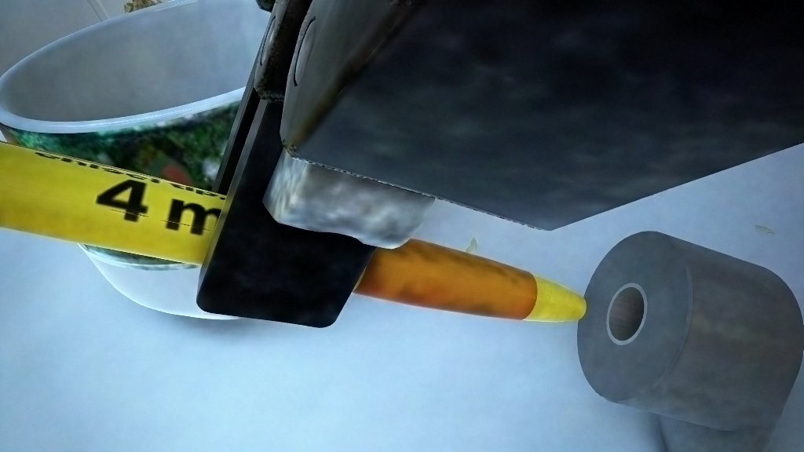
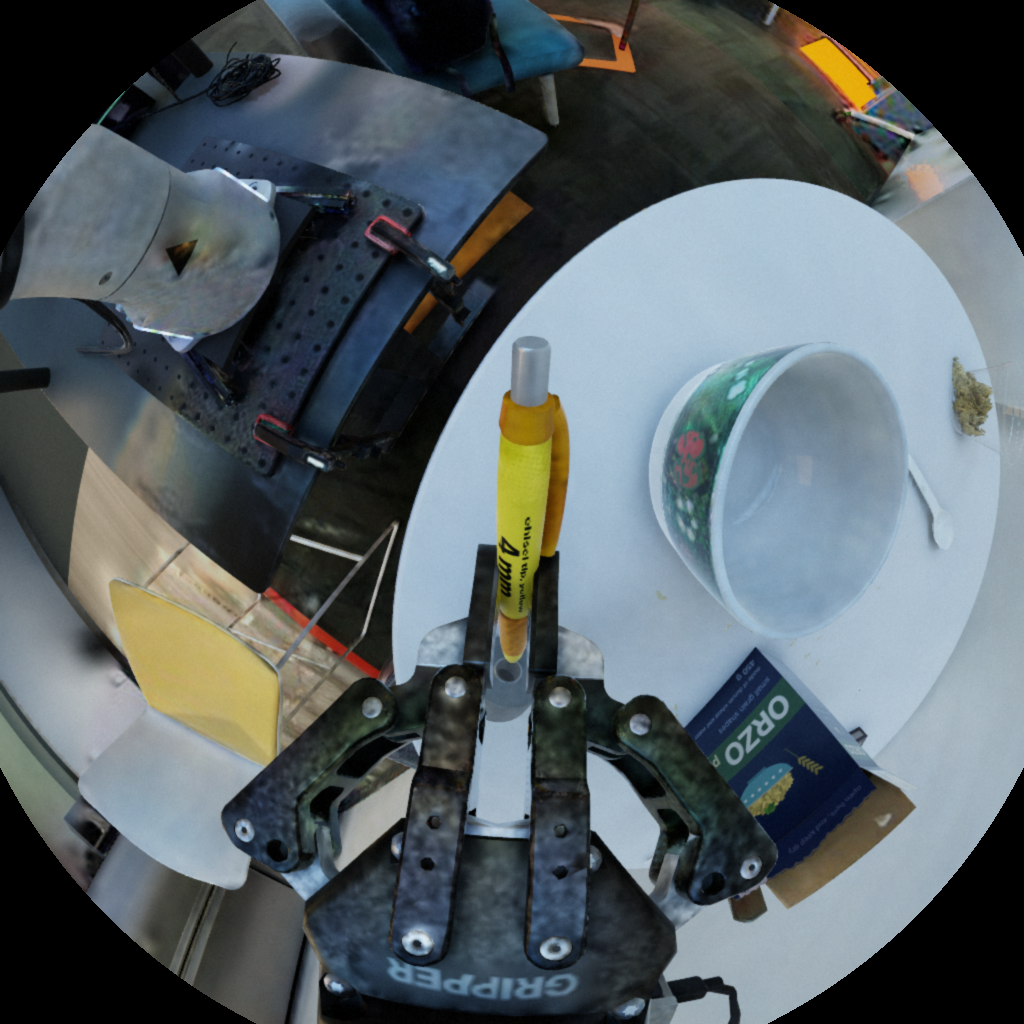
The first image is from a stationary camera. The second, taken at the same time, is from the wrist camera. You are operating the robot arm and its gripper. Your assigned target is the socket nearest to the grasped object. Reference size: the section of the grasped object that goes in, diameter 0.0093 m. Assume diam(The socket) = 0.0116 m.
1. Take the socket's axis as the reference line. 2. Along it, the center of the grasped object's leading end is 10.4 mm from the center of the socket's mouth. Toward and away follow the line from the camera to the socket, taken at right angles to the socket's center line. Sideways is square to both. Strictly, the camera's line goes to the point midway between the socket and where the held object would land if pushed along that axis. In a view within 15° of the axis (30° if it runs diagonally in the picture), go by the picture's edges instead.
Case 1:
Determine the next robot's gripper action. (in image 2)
Swing the grasped object's tail end 8.7° right and 8.2° to the far side, pivoting on its leading end. Shift the grasped object 1 mm right and 1 mm to the near side. Then guide it straight in.
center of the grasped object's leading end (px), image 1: (579,307)
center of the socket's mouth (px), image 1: (625,313)
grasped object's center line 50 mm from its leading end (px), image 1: (359,261)
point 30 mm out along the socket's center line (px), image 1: (498,275)
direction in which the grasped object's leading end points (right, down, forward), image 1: [0.89, 0.22, 0.40]
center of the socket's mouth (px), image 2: (508,670)
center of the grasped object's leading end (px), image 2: (512,658)
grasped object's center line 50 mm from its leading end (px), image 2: (515,604)
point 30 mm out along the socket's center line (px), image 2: (524,642)
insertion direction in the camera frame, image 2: [-0.22, 0.69, 0.69]
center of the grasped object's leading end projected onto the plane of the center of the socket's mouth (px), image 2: (507,666)
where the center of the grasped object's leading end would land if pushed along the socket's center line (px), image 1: (621,320)
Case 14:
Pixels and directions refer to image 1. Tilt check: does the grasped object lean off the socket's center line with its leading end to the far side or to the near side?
far side
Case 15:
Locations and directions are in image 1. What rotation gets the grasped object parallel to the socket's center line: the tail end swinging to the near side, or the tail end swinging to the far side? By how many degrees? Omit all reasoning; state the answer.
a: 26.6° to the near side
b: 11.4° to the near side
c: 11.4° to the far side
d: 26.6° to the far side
c
